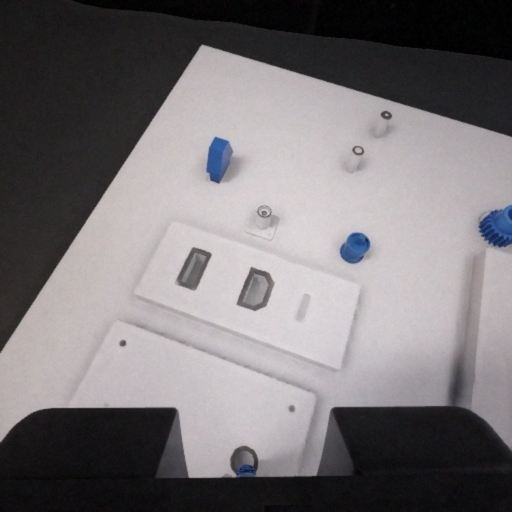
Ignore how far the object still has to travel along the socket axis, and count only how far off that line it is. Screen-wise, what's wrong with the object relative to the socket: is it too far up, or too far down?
It's too far down on the screen.

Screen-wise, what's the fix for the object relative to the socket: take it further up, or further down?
Take it further up on the screen.
